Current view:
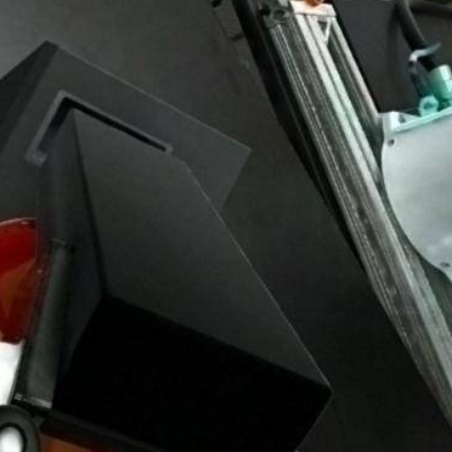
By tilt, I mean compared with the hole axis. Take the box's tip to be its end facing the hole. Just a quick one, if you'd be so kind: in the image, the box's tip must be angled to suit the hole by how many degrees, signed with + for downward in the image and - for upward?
+5.6°

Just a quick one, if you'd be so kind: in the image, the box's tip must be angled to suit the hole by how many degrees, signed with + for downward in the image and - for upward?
+5.6°

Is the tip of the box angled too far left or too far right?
Too far right

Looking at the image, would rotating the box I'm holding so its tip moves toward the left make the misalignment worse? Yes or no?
No
